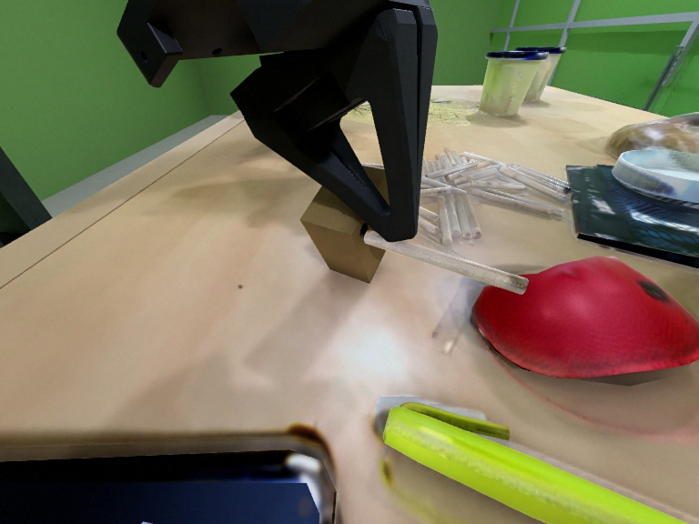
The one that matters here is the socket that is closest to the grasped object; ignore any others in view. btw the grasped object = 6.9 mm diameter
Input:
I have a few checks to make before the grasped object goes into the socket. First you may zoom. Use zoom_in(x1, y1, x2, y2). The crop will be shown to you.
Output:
zoom_in(330, 180, 430, 280)
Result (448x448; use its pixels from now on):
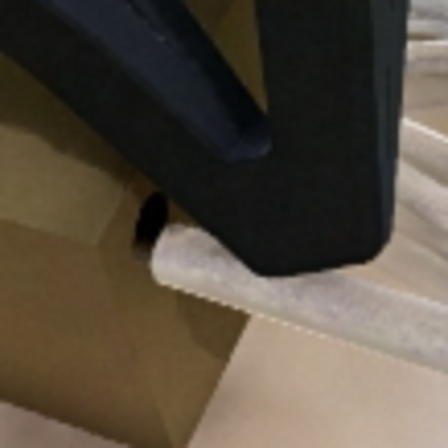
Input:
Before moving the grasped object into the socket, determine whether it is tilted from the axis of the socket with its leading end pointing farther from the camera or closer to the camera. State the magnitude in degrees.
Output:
closer, 1°
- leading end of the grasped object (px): (163, 251)
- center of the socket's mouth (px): (150, 227)
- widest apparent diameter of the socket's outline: 76 px
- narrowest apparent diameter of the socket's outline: 29 px
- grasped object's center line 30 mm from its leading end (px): (425, 334)
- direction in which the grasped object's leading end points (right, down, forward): [-0.87, -0.32, 0.38]
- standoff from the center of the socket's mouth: 2.8 mm
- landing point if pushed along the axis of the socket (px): (140, 244)
